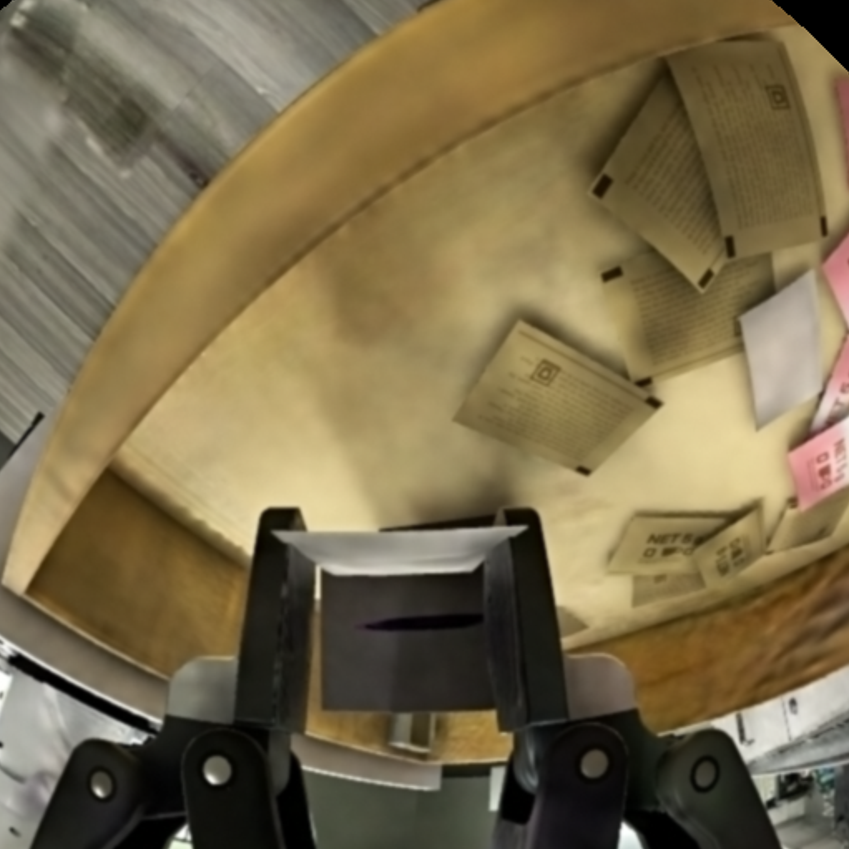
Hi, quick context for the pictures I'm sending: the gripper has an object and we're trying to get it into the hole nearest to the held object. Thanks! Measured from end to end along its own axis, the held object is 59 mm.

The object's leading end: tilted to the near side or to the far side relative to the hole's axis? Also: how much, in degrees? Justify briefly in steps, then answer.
Leading end at (404, 573)
50 mm back along its center line: (396, 542)
If it were straight, that would be at (318, 521)
The difference has a component of 73.8 px to the near side
At about 5.29 px/mm, that's 73.8 / 5.29 = 14.0 mm
Its back end leans asin(14.0 / 50) = 16° that way, so its leading end points to the far side
Answer: 16° to the far side
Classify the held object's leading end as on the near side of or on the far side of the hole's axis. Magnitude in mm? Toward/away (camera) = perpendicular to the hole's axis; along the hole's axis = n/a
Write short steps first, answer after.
Leading end at (404, 573), hole at (426, 622)
Gap along the axis ≈ 10.0 mm
Pushed straight in, it lands at (414, 579)
Its miss has a component of 29.4 px to the far side
Scale that way ≈ 3.24 px/mm
Offset = 29.4 / 3.24 = 9.1 mm
Answer: 9.1 mm to the far side
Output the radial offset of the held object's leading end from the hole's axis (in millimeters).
13.7
